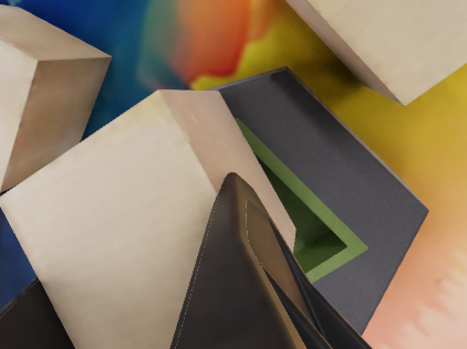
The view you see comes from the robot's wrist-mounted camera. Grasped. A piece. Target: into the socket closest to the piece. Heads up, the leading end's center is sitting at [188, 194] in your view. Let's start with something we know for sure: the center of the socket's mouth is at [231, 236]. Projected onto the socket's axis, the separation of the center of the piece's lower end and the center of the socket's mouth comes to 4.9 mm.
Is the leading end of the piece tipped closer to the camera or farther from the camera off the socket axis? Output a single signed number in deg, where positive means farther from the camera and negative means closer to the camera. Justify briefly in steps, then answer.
Leading end at [188, 194]
50 mm back along its center line: [132, 238]
If it were straight, that would be at [143, 258]
The difference has a component of 11.6 px closer to the camera
At about 3.04 px/mm, that's 11.6 / 3.04 = 3.8 mm
Its rear end leans asin(3.8 / 50) = 4° that way, so its leading end points farther from the camera
Answer: 4
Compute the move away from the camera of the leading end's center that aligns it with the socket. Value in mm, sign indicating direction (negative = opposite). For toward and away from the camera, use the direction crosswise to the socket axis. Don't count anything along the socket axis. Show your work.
Leading end at [188, 194], socket at [231, 236]
Gap along the axis ≈ 4.9 mm
Pushed straight in, it lands at [191, 189]
Its miss has a component of 24.5 px closer to the camera
Scale that way ≈ 2.21 px/mm
Offset = 24.5 / 2.21 = 11.1 mm
Answer: 11.1
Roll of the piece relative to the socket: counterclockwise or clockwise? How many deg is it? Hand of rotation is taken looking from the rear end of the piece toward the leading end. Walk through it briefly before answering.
Across its leading end, its midline runs from [153, 131] to [223, 257]
Matched to the socket, that would run from [140, 141] to [238, 249]
So it's rolled about 14° clockwise
Answer: 14° clockwise
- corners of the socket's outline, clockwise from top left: [135, 228], [235, 134], [348, 246], [227, 322]
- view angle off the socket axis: 28°
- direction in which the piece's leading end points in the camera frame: [0.40, -0.18, 0.90]
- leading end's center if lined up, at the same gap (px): [229, 242]
